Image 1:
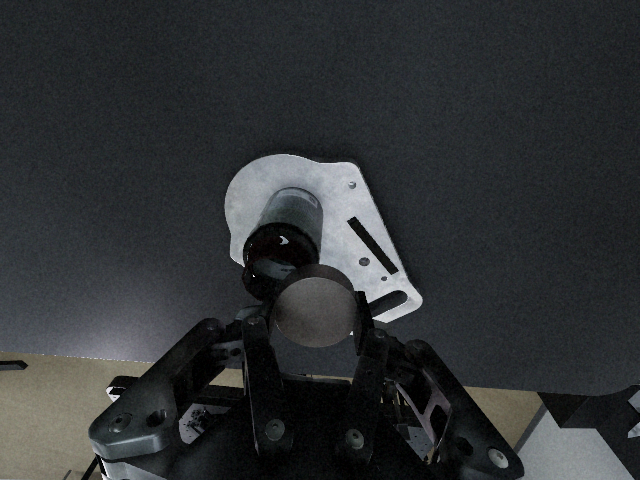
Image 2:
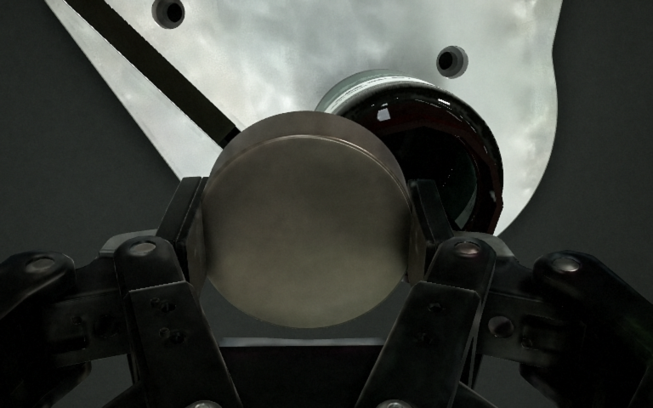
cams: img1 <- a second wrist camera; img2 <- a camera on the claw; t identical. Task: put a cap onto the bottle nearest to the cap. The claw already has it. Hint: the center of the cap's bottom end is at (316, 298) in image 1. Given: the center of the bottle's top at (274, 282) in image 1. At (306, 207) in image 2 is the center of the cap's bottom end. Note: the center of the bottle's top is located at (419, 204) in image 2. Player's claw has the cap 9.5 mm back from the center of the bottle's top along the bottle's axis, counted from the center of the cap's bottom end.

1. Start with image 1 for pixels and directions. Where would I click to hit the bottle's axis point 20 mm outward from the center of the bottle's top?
(268, 302)

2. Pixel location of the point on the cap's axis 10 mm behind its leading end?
(316, 307)

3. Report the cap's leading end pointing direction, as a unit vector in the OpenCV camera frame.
[0.00, -0.36, 0.93]

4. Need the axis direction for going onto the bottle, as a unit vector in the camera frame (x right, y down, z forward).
[0.05, -0.53, 0.84]

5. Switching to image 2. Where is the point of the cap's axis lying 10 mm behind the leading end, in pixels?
(306, 224)

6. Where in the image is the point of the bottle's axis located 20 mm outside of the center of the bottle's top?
(431, 223)

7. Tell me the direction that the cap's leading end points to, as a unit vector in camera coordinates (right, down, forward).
[0.00, -0.43, 0.90]

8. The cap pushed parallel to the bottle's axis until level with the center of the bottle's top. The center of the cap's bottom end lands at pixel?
(306, 198)

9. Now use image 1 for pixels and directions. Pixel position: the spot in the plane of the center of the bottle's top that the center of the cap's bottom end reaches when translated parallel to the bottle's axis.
(317, 289)

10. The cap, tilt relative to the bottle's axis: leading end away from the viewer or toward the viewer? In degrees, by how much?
12° away

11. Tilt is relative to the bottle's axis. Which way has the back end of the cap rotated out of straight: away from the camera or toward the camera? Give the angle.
Toward the camera, 12°

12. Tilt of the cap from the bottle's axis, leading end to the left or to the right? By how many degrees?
1° left

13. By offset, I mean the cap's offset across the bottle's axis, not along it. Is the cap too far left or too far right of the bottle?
right

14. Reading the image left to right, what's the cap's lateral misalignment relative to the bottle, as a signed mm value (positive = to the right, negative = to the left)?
+31.9 mm

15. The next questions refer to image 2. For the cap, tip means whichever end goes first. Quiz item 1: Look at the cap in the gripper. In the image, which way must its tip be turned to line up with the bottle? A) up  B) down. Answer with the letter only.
B

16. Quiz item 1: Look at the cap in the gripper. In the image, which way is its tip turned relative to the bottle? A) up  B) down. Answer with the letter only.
A
